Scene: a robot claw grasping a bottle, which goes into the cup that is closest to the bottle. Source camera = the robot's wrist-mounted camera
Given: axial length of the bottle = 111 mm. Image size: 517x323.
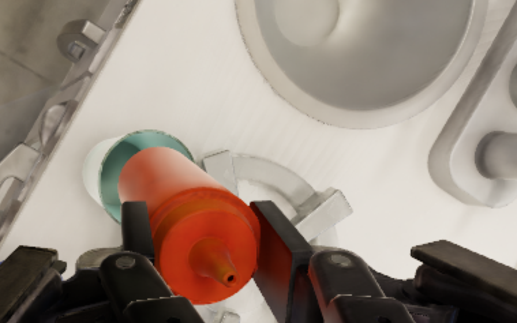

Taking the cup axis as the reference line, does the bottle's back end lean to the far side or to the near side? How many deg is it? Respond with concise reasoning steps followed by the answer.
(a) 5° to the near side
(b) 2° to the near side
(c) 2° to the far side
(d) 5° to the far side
Leading end at (157, 185)
50 mm back along its center line: (179, 216)
If it were straight, that would be at (199, 198)
The difference has a component of 12.8 px to the near side
At about 2.77 px/mm, that's 12.8 / 2.77 = 4.6 mm
Its back end leans asin(4.6 / 50) = 5° that way, so its leading end points to the far side
Answer: a

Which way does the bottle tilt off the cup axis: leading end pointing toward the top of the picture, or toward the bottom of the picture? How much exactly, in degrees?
up, 9°

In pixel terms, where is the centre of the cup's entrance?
(149, 182)

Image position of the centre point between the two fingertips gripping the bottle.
(195, 229)

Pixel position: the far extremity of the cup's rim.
(194, 195)

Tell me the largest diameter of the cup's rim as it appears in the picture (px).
99 px

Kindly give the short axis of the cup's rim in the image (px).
95 px

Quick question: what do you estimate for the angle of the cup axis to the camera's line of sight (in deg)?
17°

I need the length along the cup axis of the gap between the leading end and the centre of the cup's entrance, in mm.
11.8 mm

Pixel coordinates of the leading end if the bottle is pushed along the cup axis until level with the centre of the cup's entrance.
(149, 183)
